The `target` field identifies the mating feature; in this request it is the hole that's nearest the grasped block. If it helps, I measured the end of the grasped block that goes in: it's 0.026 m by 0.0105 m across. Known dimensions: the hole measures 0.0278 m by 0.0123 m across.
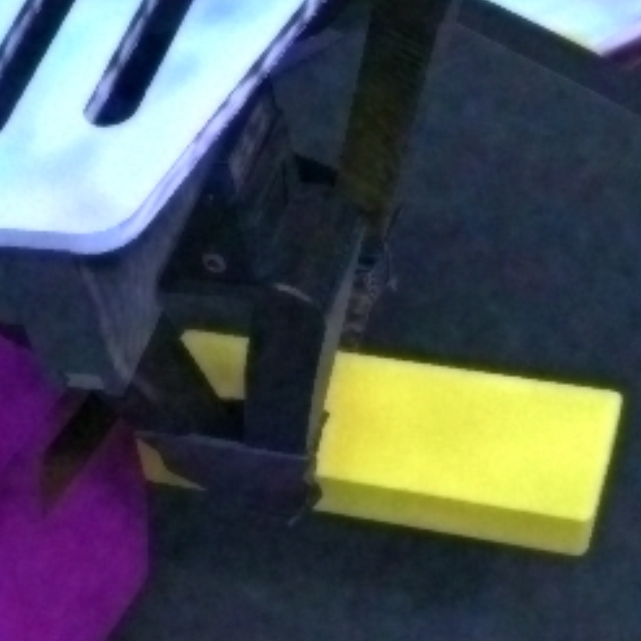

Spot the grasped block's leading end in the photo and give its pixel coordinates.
(161, 403)
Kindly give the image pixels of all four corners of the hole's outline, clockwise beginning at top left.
(121, 353), (123, 411), (46, 513), (42, 455)
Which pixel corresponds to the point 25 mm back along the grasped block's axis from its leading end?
(301, 425)
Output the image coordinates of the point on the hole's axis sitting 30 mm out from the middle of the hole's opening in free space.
(255, 483)
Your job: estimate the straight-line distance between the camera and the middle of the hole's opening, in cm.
36.0 cm
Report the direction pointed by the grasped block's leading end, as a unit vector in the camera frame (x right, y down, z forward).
[-0.94, -0.17, 0.29]
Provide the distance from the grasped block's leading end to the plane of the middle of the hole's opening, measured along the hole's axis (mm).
4
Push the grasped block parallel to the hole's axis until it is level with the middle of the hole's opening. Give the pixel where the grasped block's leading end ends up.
(139, 396)
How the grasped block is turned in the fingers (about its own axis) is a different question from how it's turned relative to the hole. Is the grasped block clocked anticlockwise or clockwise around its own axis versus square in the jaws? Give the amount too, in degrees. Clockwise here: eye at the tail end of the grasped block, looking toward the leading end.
3 degrees anticlockwise
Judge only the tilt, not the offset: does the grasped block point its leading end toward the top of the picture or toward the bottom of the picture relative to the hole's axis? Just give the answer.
Down
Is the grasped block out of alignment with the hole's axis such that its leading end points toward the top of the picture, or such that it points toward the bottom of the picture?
Down
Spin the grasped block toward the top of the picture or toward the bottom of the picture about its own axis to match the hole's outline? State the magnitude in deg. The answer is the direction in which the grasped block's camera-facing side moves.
12 degrees up
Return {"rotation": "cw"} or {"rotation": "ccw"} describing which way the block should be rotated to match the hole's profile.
{"rotation": "cw"}
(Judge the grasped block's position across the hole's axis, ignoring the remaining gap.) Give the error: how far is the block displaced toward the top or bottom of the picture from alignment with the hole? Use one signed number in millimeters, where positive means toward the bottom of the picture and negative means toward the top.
-8 mm
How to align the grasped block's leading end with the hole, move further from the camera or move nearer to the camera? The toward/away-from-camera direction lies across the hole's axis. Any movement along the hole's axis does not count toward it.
Nearer
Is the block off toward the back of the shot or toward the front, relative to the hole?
Toward the back
